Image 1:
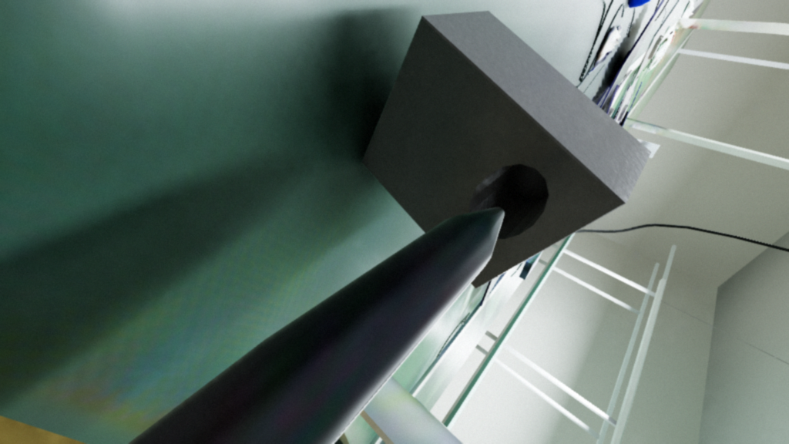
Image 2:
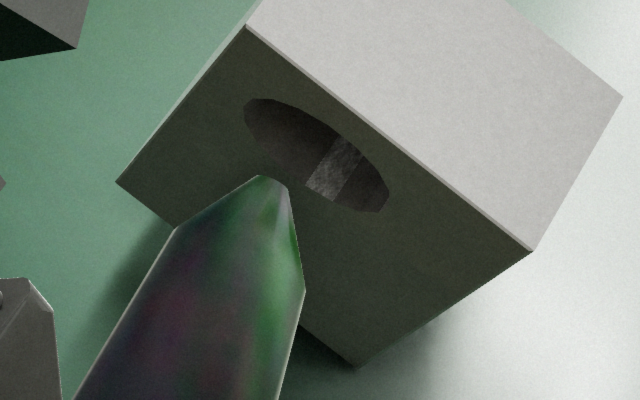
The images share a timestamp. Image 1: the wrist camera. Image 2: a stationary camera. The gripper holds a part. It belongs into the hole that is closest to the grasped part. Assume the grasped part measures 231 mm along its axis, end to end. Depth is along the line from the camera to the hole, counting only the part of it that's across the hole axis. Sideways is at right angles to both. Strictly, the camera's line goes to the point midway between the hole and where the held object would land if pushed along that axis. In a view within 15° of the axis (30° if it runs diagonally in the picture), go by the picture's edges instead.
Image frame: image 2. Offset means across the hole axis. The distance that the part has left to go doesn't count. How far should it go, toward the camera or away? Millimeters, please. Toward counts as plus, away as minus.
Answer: -0.9 mm
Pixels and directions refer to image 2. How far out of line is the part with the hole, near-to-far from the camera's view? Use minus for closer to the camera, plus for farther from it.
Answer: -0.9 mm
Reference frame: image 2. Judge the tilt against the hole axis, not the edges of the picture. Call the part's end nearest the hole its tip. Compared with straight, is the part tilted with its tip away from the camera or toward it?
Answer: It's tilted with its tip toward the camera.
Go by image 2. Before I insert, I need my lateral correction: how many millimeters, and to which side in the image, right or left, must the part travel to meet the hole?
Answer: 4.5 mm, right
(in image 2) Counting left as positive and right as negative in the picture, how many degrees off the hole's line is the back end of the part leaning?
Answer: -10.8°
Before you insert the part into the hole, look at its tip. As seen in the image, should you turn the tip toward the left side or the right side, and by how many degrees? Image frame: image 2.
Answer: The right side, 10.8 degrees
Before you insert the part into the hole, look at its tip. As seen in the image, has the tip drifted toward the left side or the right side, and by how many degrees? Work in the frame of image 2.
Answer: The left side, 10.8 degrees
